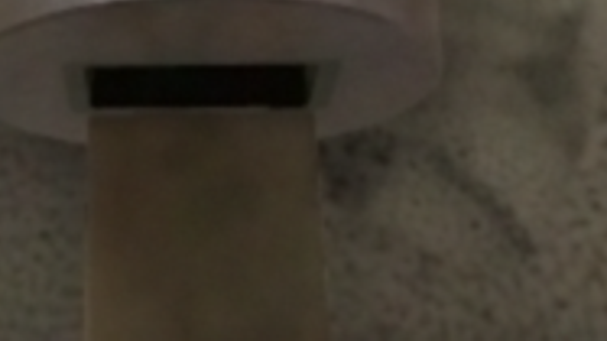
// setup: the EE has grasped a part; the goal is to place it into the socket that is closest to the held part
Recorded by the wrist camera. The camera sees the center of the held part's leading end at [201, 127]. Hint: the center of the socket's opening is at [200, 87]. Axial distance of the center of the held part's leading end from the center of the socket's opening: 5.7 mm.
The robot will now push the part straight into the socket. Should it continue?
Not yet. Turn the part 2.2° clockwise, as seen from its tail end. Move the part 3 mm farther from the camera. Then push it straight in.
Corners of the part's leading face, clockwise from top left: [86, 111], [315, 105], [309, 143], [97, 148]
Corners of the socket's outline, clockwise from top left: [83, 66], [320, 63], [308, 105], [90, 108]
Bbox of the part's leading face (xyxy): [86, 105, 315, 148]
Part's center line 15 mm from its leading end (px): [205, 263]
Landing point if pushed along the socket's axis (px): [200, 79]
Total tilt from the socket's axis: 0.7°
